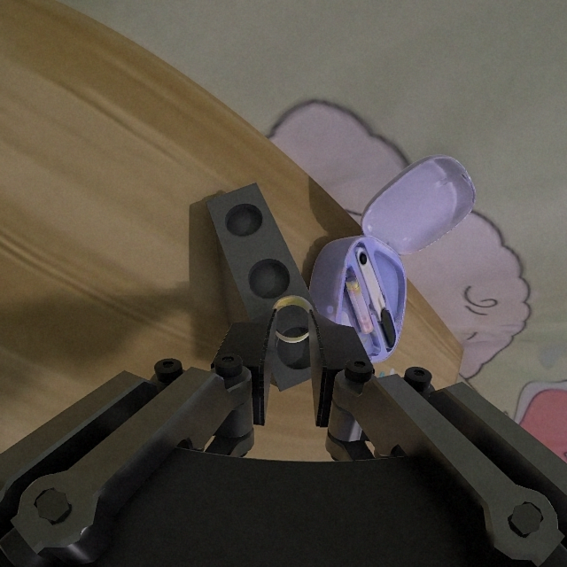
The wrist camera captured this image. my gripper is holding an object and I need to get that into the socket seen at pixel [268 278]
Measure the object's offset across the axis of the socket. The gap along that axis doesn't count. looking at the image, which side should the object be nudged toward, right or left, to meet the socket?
left
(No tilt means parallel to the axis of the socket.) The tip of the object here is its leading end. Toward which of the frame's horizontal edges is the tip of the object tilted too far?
Toward the bottom edge
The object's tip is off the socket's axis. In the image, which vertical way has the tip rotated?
Down
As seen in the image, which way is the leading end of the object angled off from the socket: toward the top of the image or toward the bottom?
bottom
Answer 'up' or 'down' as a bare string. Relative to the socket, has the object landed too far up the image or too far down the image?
down
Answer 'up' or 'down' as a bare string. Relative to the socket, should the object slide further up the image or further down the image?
up
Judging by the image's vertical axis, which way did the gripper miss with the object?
Down
